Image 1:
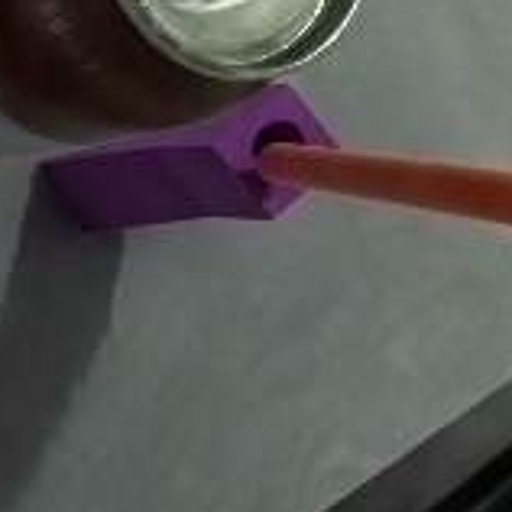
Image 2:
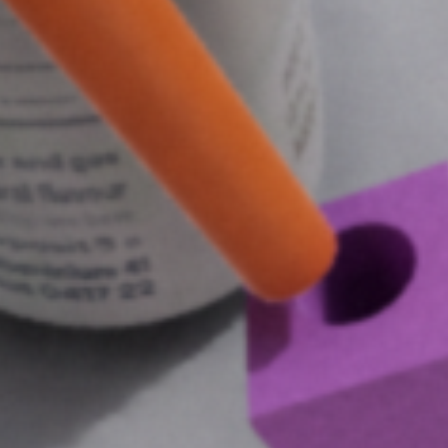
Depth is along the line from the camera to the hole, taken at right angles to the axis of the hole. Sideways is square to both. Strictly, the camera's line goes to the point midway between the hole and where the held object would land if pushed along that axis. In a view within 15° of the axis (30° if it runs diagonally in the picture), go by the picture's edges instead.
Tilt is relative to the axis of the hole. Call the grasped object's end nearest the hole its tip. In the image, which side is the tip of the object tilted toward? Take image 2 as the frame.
Right
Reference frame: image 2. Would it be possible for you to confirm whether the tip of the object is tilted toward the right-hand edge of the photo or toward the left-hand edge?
It is tilted toward the right-hand edge.
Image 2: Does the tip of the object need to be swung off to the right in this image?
No.
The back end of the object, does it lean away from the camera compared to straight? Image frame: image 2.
Yes
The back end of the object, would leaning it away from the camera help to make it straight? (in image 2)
No
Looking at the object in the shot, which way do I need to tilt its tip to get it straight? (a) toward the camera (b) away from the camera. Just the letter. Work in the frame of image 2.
b
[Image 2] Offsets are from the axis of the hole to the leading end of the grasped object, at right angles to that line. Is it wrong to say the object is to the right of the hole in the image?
Yes
